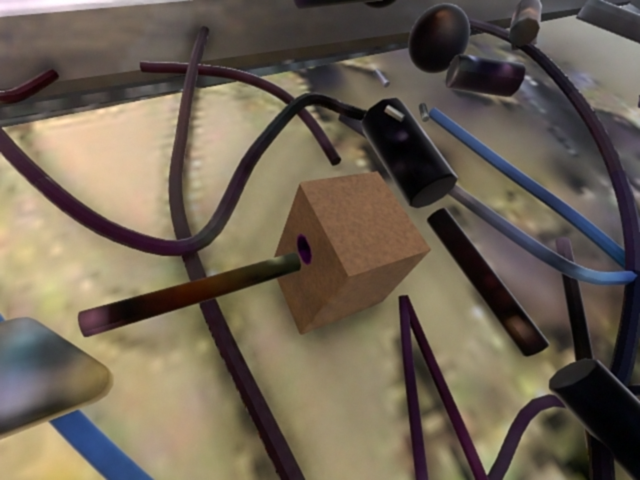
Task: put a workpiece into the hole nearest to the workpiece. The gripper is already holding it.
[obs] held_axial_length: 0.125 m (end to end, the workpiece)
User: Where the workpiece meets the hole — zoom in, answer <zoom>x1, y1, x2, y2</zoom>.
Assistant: <zoom>240, 190, 410, 360</zoom>
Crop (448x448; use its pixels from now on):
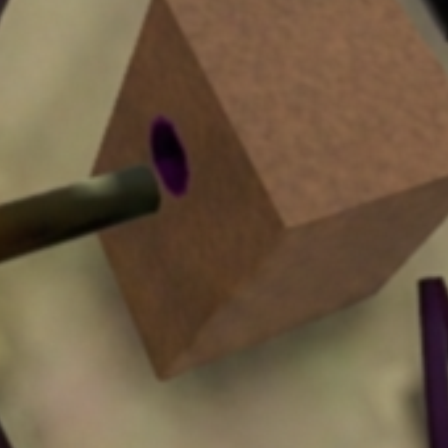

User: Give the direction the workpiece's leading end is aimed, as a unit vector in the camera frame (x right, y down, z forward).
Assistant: [0.86, -0.21, 0.47]

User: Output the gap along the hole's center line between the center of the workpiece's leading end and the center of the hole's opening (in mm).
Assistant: 5 mm

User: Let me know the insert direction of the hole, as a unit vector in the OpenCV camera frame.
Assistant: [0.86, -0.21, 0.46]

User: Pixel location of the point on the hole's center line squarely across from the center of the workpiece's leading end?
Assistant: (123, 168)

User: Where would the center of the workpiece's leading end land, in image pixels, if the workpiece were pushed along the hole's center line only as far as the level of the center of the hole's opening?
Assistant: (197, 175)

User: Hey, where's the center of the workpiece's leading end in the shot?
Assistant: (150, 188)

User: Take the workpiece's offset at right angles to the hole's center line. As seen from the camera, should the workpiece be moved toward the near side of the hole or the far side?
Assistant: far

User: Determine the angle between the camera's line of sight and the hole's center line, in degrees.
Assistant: 66°

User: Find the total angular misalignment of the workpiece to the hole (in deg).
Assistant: 0°
